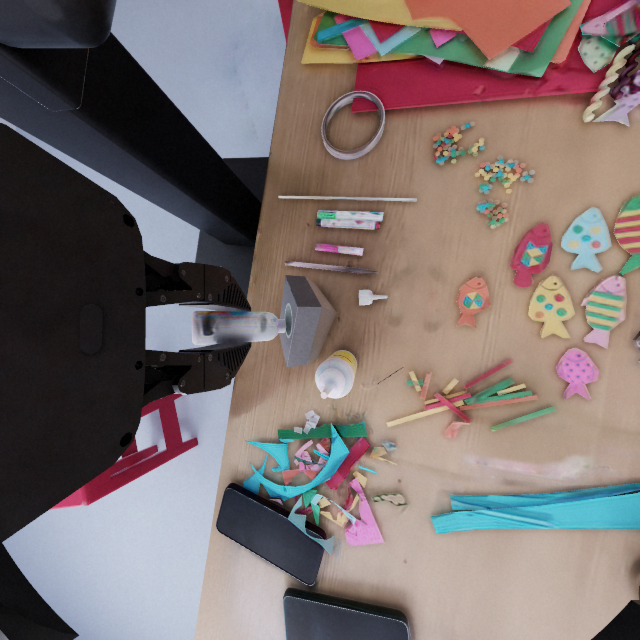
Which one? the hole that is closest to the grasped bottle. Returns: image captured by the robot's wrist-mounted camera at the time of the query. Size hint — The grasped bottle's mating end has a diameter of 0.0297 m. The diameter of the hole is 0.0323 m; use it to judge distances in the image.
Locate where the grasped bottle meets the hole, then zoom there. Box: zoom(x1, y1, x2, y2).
zoom(160, 240, 300, 380)
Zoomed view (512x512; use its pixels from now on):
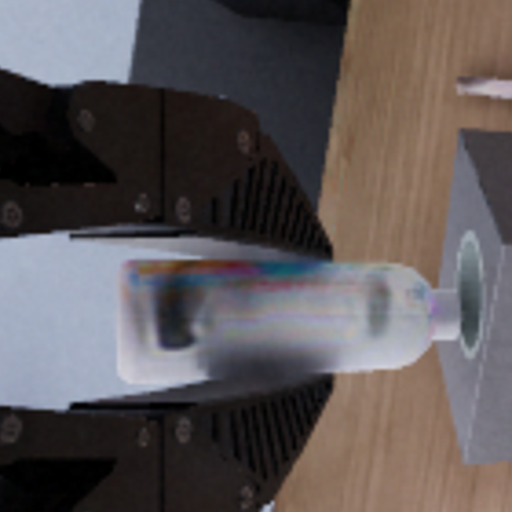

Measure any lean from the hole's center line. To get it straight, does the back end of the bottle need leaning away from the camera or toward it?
Away from the camera

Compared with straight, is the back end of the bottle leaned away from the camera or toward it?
Toward the camera

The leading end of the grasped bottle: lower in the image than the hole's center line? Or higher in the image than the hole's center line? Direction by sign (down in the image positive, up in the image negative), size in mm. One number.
5.8

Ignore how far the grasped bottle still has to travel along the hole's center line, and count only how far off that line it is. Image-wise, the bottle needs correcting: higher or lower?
Higher

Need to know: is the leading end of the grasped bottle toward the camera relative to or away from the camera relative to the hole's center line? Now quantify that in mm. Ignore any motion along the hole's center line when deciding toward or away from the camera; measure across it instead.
Unclear from this view: probably between 5.0 mm away and 26.0 mm away. A closer look or another angle would help.

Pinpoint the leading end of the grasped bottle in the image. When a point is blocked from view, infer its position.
(451, 314)

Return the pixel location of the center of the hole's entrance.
(468, 295)

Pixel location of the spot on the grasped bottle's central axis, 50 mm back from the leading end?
(277, 318)

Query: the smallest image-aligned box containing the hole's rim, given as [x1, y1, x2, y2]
[457, 240, 481, 349]

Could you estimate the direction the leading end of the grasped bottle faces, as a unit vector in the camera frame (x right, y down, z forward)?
[0.85, 0.00, 0.53]

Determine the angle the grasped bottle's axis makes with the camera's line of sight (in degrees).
68 degrees

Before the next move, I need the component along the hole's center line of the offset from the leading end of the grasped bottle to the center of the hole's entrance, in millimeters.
3.5 mm

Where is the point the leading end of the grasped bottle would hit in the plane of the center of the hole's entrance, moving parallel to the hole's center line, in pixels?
(462, 314)

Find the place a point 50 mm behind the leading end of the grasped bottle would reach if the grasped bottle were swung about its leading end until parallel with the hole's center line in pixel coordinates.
(274, 317)
